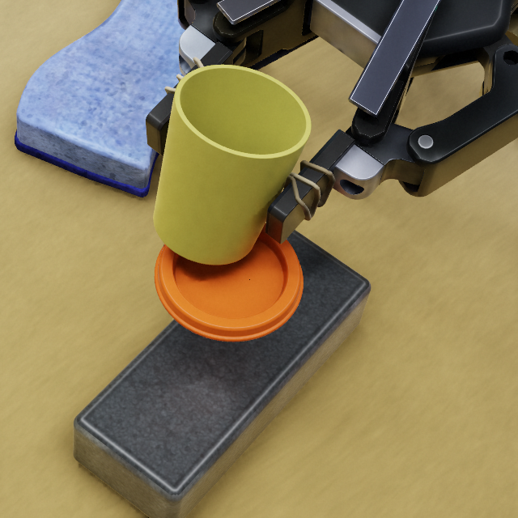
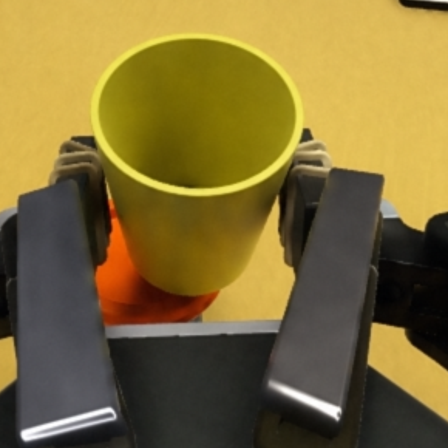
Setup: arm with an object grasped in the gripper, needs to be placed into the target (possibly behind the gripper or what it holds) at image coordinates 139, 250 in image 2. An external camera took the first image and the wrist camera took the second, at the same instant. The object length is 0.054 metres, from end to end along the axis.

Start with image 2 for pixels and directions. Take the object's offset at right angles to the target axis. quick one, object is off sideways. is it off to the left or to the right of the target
to the right

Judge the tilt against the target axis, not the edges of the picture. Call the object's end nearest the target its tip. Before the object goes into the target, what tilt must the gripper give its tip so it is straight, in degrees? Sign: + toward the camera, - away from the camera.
+13°

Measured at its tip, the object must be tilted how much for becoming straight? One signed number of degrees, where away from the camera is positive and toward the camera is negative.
-13°

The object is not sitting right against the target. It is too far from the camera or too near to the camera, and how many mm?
Too near to the camera, by 3 mm.
